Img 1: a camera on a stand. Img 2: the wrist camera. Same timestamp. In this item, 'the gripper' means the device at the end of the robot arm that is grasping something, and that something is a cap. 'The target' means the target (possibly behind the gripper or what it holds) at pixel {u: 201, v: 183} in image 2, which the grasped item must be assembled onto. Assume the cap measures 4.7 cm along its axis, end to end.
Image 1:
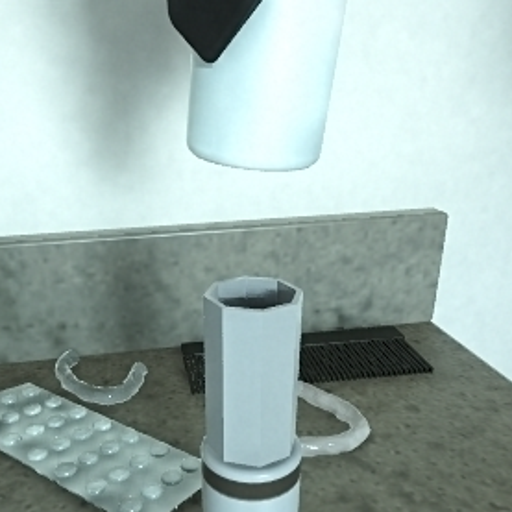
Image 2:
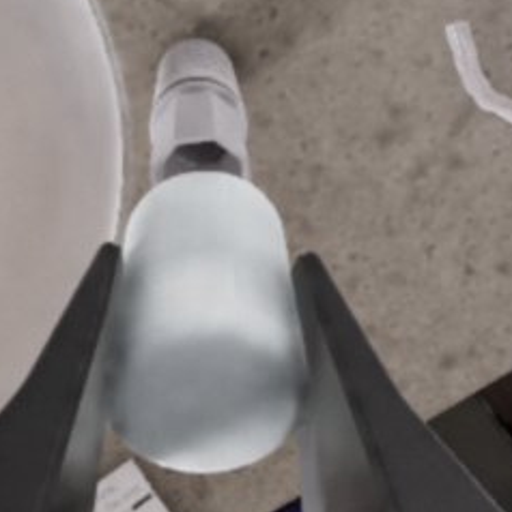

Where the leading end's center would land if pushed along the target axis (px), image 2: (202, 180)
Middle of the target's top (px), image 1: (253, 292)
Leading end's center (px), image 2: (205, 236)
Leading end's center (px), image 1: (251, 157)
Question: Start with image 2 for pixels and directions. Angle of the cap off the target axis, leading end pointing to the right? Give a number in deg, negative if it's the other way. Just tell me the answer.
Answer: 1.1
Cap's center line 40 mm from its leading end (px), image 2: (207, 373)
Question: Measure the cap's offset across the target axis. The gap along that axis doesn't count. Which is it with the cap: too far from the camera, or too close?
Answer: Too close to the camera, 1 mm.
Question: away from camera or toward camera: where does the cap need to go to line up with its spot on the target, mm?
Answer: away from camera, 1 mm
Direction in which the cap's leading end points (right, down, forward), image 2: [-0.08, -0.46, 0.89]
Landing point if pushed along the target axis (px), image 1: (250, 292)
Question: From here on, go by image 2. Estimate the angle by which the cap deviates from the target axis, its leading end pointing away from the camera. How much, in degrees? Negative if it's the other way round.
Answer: -6.8
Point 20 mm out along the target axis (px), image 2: (203, 216)
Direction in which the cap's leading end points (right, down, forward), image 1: [-0.08, 0.88, 0.47]
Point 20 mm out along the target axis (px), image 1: (254, 211)
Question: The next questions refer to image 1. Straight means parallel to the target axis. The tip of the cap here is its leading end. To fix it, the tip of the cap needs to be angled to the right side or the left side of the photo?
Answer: It needs to be angled to the right side.
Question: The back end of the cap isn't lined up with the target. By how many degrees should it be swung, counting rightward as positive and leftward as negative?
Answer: -6.1°
